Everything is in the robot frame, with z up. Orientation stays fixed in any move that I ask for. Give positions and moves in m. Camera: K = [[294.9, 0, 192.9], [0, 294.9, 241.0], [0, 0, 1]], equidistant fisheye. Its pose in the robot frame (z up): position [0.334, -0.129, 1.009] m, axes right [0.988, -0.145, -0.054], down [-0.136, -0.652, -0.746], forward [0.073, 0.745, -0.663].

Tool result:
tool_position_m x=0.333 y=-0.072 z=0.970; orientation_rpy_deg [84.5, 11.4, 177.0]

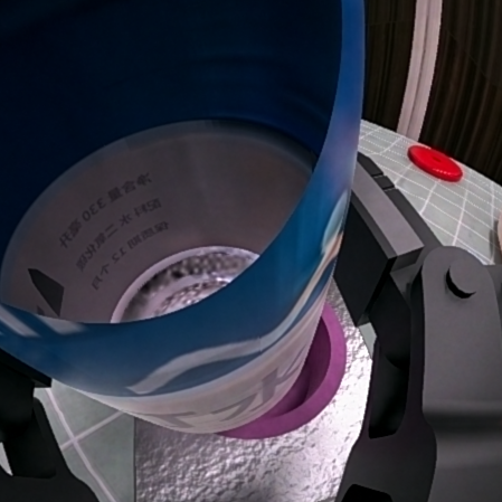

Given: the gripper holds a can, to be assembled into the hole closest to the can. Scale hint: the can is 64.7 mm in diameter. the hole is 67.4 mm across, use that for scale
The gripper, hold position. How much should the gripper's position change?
x=0.000 y=0.000 z=0.000
